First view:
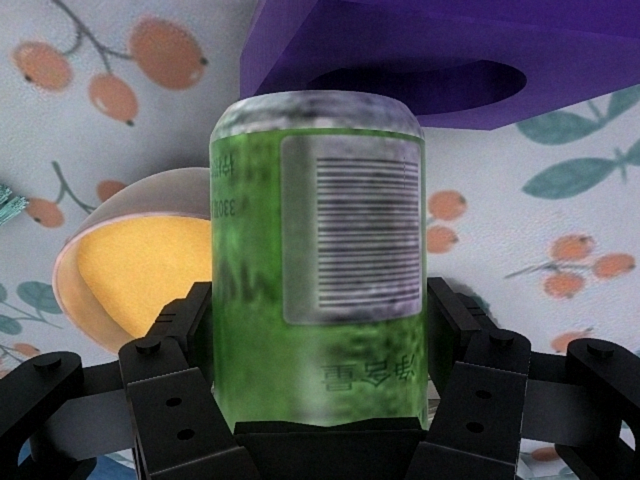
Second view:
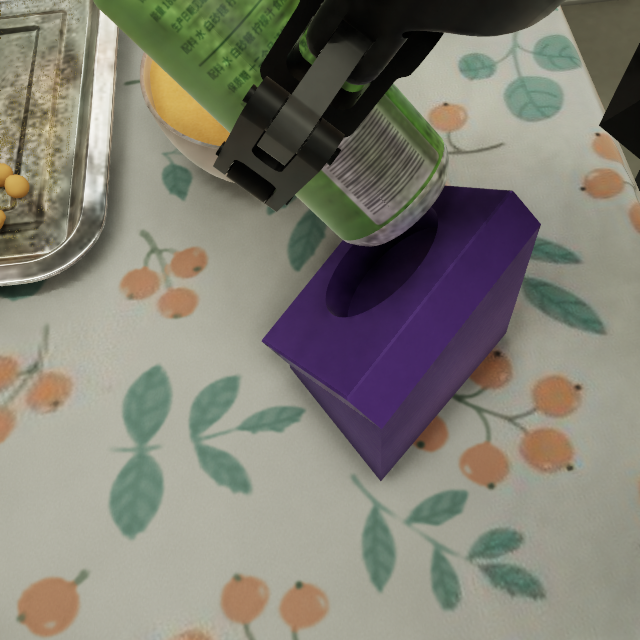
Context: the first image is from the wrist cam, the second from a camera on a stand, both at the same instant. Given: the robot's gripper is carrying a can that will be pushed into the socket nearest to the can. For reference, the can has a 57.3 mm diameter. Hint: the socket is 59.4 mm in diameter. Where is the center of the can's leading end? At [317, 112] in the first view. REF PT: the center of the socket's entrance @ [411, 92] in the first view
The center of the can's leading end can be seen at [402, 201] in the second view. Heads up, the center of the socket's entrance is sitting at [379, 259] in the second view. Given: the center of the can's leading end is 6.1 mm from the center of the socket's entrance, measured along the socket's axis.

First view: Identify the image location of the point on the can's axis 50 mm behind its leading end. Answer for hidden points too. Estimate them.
[319, 297]

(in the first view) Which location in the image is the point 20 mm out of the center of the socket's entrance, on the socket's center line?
[411, 165]

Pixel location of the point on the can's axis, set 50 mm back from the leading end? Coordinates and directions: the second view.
[320, 116]

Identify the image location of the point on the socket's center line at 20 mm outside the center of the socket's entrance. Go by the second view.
[347, 227]

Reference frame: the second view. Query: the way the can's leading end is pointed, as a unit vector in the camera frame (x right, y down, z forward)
[0.68, 0.59, 0.43]

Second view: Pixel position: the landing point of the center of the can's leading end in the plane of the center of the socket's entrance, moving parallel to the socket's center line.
[411, 211]

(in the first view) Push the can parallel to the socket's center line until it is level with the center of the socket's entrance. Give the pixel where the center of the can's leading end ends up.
[316, 90]

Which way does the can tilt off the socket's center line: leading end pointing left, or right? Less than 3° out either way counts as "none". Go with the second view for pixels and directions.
none

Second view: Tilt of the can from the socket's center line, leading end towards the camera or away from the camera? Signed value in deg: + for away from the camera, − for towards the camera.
0

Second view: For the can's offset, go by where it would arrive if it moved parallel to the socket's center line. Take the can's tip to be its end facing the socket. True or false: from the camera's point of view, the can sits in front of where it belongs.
False

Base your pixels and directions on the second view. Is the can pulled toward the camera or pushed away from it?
pushed

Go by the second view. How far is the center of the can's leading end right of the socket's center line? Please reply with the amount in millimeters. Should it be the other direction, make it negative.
23.3

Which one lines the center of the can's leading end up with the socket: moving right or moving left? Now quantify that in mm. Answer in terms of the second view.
Left, 23.3 mm

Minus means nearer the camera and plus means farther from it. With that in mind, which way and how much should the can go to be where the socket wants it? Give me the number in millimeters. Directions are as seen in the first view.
+5.0 mm

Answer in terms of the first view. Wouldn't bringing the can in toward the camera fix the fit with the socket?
No
